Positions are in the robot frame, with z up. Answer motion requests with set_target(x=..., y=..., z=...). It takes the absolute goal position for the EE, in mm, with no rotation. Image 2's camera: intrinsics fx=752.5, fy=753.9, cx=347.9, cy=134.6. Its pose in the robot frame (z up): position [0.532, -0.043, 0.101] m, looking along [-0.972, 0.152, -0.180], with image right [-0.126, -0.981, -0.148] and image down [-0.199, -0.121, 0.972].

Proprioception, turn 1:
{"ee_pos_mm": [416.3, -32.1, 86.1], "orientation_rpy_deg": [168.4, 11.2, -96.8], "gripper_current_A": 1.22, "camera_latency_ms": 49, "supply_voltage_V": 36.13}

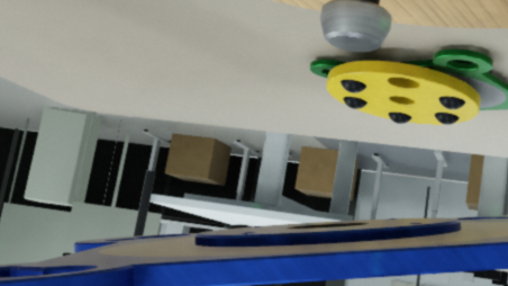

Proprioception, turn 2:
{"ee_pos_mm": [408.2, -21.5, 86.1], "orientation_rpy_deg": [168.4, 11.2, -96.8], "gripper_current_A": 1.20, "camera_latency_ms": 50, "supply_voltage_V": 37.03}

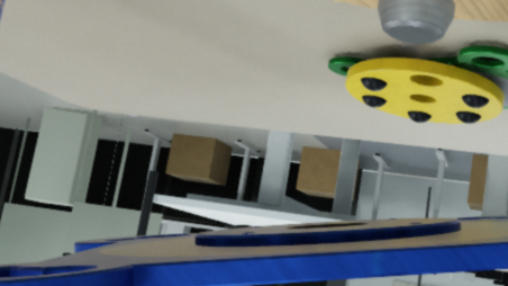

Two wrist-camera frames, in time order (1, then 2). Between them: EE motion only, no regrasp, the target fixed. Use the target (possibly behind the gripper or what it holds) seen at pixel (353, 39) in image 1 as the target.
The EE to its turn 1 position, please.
set_target(x=416.3, y=-32.1, z=86.1)
